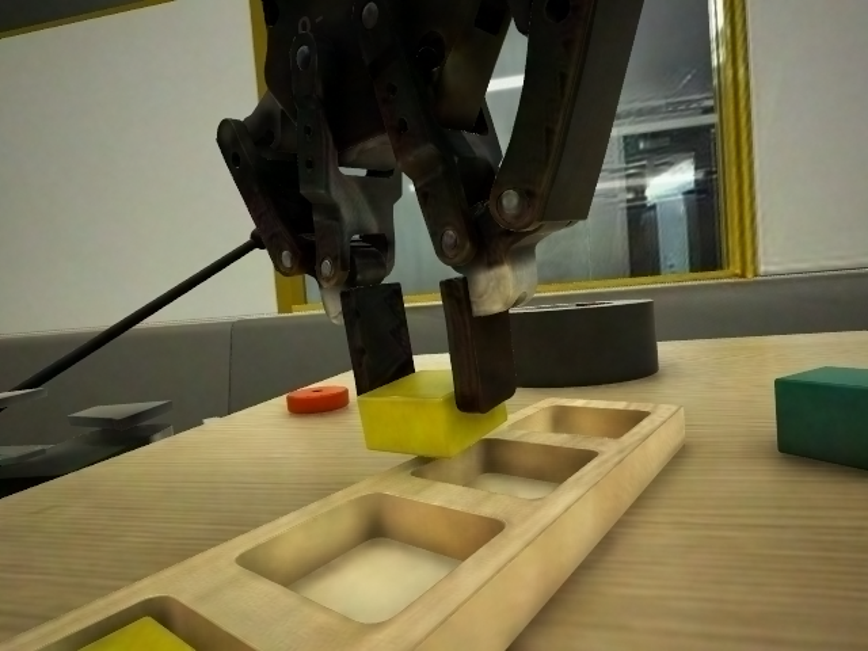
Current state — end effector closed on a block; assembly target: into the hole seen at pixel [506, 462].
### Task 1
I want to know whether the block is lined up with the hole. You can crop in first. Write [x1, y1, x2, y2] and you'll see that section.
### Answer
[200, 171, 680, 651]
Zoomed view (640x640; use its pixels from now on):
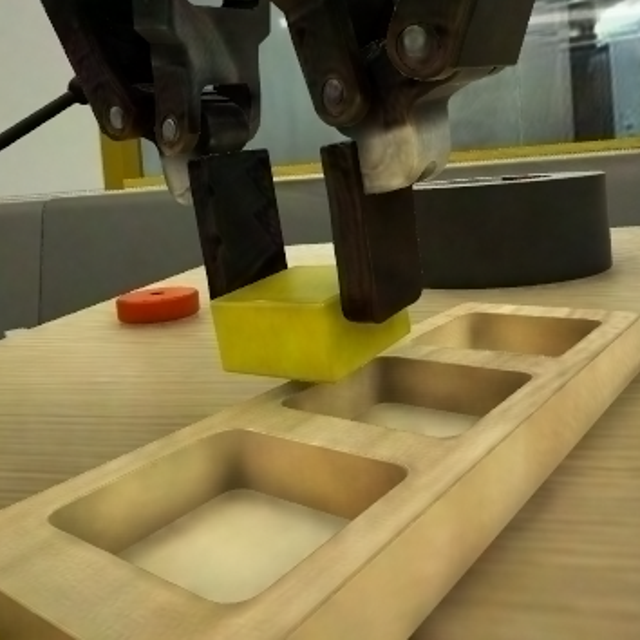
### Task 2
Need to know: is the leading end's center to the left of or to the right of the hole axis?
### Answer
left
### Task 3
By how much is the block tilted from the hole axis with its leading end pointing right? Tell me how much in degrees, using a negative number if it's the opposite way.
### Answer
5
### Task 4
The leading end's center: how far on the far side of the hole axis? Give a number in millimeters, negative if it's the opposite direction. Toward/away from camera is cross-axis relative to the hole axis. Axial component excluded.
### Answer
14
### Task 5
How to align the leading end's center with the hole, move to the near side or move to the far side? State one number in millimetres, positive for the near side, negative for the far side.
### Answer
14
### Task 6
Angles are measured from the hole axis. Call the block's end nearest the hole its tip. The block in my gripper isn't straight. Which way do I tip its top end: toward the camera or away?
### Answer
Away from the camera.
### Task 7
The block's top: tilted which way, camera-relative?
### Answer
Toward the camera.
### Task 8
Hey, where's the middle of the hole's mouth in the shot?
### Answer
(408, 388)
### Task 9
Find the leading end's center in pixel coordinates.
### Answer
(318, 352)
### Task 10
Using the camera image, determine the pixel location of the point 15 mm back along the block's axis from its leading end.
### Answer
(307, 288)
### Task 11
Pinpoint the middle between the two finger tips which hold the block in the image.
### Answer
(316, 309)
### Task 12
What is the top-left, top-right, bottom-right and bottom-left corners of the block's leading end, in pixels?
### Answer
(221, 373), (306, 327), (413, 332), (335, 386)
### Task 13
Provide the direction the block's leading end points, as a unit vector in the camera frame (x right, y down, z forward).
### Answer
[0.17, 0.98, 0.11]
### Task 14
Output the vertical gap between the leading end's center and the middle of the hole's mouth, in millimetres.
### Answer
5 mm
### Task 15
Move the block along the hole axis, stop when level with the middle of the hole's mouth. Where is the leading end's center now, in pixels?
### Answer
(320, 374)
